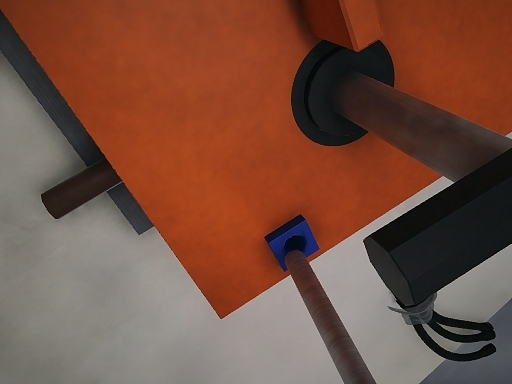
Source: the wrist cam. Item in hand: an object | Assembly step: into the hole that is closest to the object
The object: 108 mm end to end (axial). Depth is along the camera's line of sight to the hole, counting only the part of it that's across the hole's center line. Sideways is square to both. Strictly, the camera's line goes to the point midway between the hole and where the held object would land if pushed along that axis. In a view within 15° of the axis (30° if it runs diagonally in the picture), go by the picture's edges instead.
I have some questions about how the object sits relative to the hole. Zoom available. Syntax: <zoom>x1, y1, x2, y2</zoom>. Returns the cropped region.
<zoom>260, 210, 360, 310</zoom>
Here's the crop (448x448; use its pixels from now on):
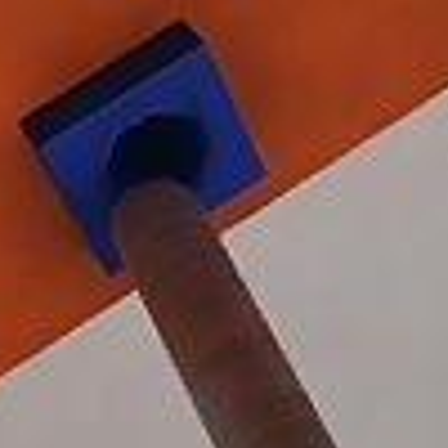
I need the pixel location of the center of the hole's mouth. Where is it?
[157, 163]
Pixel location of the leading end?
[143, 198]
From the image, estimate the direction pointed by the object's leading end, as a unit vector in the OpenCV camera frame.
[-0.24, -0.47, 0.85]
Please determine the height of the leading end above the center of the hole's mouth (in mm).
3 mm
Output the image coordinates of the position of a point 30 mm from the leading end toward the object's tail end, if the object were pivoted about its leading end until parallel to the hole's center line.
[315, 411]
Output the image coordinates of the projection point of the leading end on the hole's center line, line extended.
[173, 182]
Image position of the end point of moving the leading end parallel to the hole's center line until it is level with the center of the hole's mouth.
[128, 179]
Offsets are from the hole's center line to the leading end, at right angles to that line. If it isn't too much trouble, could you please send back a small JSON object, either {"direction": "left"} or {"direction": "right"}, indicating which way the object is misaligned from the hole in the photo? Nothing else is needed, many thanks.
{"direction": "left"}
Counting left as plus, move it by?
-3 mm
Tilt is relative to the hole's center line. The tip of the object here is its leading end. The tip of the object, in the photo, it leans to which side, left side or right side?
right
